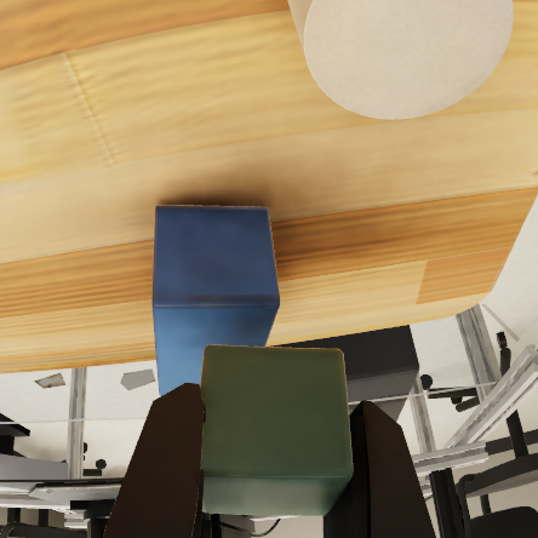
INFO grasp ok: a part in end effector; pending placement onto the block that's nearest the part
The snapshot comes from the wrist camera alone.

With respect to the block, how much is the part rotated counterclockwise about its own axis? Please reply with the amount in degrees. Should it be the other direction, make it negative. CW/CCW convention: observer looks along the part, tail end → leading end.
6

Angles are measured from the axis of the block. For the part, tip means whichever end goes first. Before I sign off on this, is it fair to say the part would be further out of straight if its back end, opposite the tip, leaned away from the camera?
No

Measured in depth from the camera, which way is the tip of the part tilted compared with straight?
Away from the camera

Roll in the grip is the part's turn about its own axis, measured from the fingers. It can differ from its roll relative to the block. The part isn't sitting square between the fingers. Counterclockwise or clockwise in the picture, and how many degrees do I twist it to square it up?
Clockwise, 7°

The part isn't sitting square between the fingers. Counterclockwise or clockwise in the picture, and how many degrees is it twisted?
Counterclockwise, 7°

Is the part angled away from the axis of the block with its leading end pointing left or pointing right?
Right

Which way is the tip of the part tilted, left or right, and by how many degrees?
Right, 6 degrees

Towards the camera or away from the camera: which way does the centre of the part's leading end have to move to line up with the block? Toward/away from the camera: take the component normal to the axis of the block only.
Away

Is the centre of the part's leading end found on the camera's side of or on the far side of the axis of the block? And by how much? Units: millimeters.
Camera's side, 13.4 mm

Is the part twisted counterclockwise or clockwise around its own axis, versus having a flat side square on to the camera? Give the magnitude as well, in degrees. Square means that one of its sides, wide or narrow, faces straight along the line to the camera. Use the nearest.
Clockwise, 3 degrees
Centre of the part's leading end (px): (270, 378)
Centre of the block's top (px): (209, 359)
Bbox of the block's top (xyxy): [151, 304, 282, 397]
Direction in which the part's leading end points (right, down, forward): [0.02, -0.71, 0.70]

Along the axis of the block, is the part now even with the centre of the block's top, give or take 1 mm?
No
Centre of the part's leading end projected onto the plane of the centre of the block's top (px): (265, 334)
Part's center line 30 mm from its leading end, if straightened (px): (283, 503)
